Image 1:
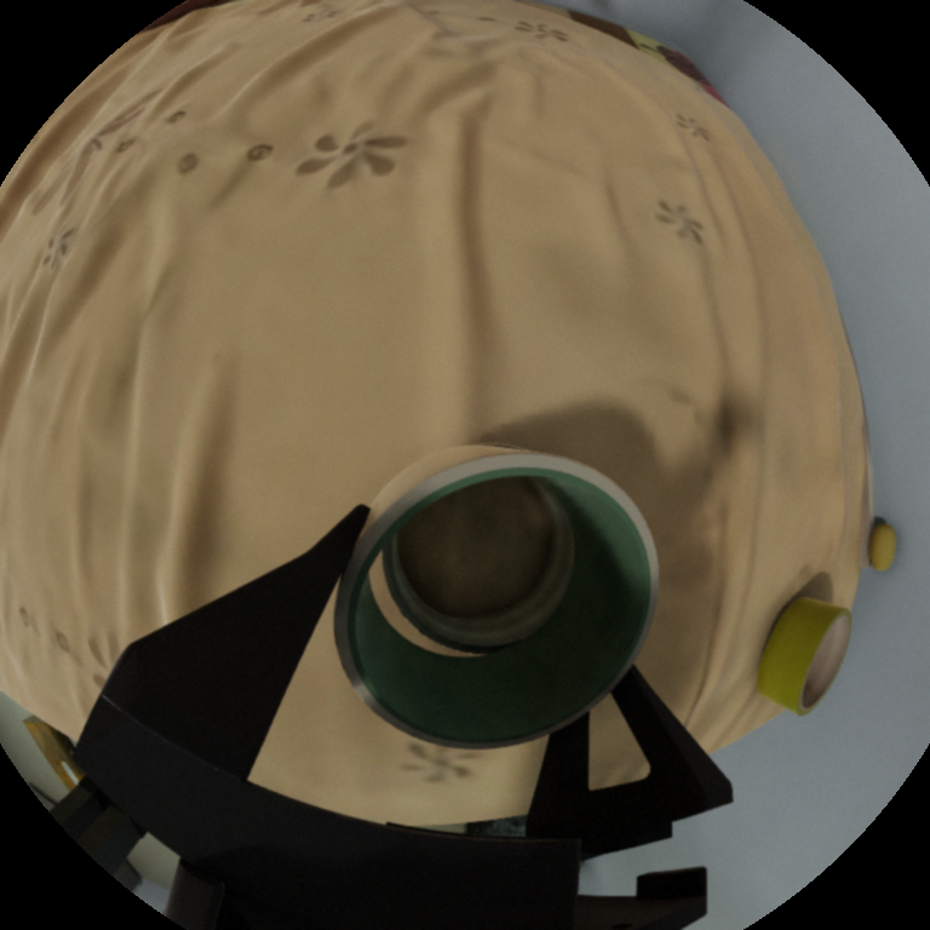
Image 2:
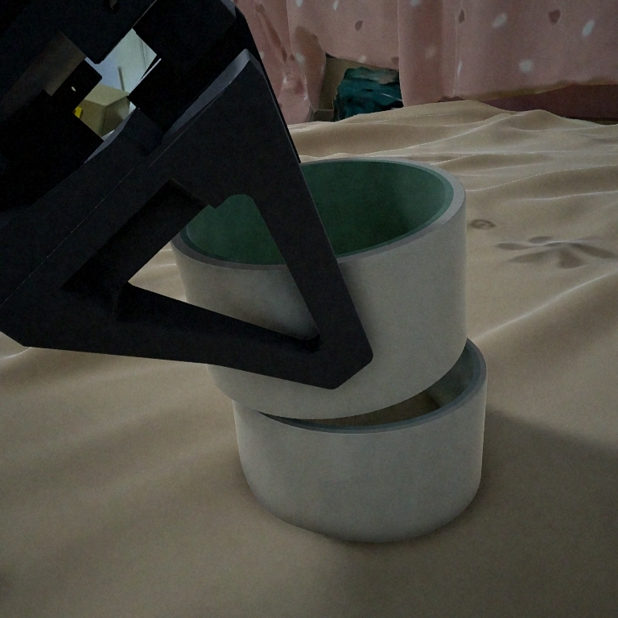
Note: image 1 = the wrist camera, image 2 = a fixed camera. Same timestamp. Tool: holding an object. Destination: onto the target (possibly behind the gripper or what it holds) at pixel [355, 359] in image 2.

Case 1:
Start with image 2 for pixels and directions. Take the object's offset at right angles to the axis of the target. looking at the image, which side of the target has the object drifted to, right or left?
left
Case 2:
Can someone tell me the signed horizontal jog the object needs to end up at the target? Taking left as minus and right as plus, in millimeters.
+7.1 mm
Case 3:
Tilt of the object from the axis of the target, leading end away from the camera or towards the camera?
away
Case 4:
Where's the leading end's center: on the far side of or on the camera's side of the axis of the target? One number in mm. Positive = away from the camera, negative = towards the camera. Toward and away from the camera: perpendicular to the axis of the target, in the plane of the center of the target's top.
+4.0
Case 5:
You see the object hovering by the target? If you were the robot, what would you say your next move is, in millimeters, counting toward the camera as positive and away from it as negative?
+4.0 mm
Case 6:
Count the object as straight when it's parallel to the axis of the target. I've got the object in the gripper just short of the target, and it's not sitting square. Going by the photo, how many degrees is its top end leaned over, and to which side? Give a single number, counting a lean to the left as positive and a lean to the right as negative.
4°
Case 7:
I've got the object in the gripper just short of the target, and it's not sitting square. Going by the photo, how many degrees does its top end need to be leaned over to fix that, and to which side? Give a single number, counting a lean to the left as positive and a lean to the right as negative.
-4°
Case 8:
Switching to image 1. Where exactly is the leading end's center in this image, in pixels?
(477, 567)
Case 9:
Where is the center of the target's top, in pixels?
(493, 554)
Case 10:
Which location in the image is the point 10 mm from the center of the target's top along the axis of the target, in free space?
(498, 559)
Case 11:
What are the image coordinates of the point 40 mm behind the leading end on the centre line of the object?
(508, 619)
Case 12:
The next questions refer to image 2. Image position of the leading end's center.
(333, 332)
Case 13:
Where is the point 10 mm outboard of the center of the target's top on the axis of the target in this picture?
(354, 332)
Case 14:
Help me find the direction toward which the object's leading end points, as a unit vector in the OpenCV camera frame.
[0.14, 0.85, 0.50]
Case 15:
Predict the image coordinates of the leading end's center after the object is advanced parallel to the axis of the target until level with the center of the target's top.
(334, 355)
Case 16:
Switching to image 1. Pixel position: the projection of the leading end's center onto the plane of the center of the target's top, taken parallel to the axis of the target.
(473, 563)
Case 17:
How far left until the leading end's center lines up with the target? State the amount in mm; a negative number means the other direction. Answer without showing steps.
-7.5
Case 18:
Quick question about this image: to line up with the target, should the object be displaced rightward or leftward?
It should be displaced rightward.
